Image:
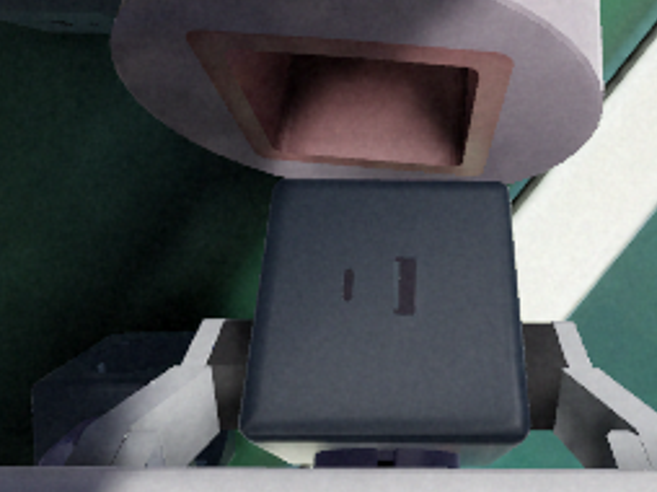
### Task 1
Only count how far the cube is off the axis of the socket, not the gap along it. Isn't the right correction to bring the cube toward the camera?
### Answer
Yes
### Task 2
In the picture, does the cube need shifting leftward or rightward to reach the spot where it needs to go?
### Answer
It needs shifting leftward.
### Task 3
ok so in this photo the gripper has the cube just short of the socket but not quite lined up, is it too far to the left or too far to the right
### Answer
too far to the right
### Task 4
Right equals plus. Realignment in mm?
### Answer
-12 mm
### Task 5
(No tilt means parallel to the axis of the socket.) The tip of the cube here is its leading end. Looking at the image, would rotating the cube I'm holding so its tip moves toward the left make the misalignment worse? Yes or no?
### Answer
Yes
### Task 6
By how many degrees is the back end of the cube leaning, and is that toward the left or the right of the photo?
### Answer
4°, toward the right.
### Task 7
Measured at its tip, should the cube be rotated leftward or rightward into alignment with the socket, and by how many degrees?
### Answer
Rightward, 4°
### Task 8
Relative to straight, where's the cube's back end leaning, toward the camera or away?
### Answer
It's leaning toward the camera.
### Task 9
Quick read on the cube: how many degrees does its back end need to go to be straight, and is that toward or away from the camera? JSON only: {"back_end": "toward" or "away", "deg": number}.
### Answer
{"back_end": "away", "deg": 8}
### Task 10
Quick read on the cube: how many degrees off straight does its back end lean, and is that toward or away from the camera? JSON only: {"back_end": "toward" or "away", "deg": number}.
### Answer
{"back_end": "toward", "deg": 8}
